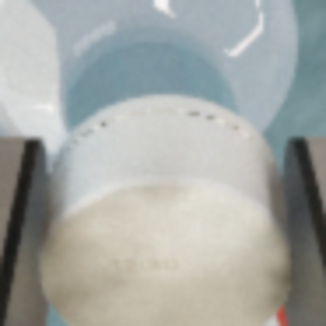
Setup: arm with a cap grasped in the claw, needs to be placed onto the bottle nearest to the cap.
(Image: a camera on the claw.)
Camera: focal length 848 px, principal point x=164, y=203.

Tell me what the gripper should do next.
Swing the cap's tail end 6.7° to the right, pivoting on its leading end. Then guide it straight on.
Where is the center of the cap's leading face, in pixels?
x=165, y=189
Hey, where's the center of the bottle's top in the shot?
x=157, y=164
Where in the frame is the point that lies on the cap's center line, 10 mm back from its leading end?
x=165, y=239
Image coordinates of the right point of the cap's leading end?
x=279, y=175
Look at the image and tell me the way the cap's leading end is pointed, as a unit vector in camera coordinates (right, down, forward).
[-0.01, -0.66, 0.75]
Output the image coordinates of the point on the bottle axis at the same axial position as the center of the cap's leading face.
x=162, y=190
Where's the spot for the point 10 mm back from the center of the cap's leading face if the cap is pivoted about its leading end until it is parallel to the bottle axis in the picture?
x=174, y=238
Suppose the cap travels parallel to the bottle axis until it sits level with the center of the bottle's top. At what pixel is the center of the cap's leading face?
x=159, y=163
